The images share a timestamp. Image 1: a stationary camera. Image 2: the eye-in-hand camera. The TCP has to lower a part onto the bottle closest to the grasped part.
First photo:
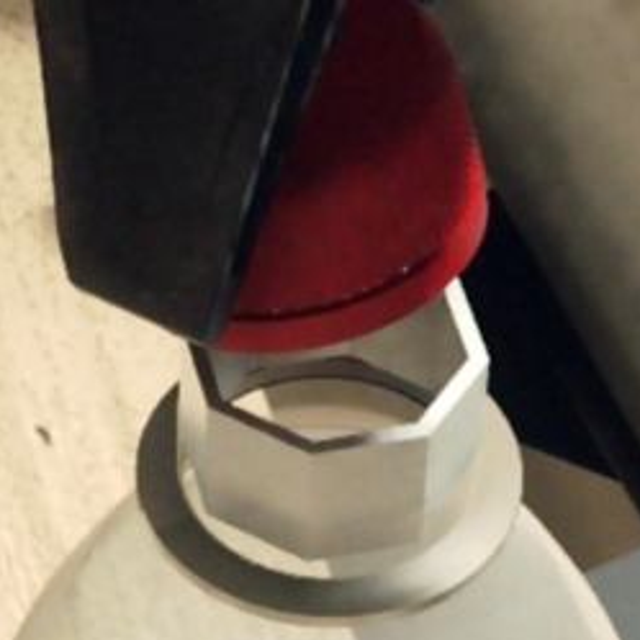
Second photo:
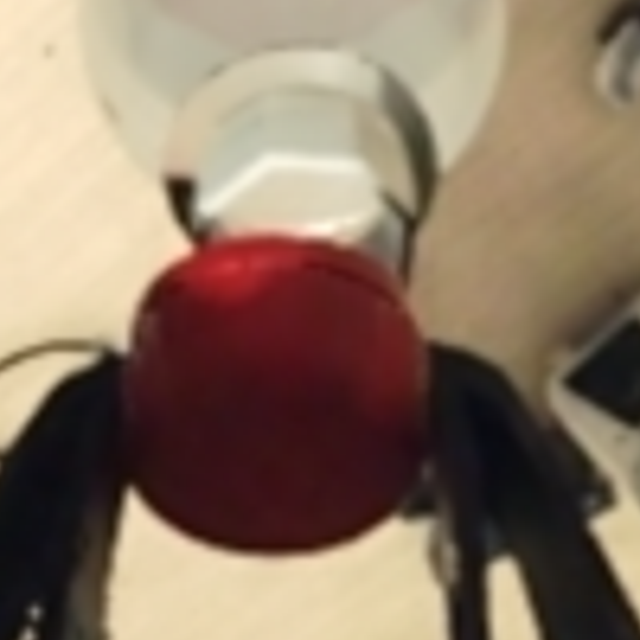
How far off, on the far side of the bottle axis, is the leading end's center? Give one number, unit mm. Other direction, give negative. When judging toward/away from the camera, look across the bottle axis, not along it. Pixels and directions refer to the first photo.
5.2
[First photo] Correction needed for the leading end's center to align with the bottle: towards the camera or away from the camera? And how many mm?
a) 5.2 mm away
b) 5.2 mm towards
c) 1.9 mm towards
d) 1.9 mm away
b
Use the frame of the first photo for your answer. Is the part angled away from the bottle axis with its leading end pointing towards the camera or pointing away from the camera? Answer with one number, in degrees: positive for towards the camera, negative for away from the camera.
7
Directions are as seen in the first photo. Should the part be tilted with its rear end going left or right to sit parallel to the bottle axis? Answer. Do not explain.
Right
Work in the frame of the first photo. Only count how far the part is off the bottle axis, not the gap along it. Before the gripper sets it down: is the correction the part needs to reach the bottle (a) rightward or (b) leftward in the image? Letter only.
a
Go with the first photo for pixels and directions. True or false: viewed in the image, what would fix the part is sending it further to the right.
True
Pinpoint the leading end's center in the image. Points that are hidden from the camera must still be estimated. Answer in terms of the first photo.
[303, 232]
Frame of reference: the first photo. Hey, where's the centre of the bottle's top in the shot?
[332, 340]
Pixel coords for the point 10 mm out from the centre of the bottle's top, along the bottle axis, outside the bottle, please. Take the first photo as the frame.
[335, 254]
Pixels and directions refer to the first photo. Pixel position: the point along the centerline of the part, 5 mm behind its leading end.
[291, 184]
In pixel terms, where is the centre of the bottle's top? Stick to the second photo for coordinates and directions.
[305, 254]
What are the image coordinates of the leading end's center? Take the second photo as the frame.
[274, 333]
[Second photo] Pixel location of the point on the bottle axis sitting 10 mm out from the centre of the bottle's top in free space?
[308, 312]
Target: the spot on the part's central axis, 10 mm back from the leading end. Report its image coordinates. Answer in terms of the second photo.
[274, 416]
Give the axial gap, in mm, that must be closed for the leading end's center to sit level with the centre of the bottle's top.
7.3 mm
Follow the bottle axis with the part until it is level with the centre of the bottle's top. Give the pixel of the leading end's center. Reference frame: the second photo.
[273, 290]
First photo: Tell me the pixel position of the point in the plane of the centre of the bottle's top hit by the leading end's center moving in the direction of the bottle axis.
[301, 294]
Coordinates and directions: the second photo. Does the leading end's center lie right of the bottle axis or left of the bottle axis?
Left
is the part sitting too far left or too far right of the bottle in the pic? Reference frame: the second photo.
too far left
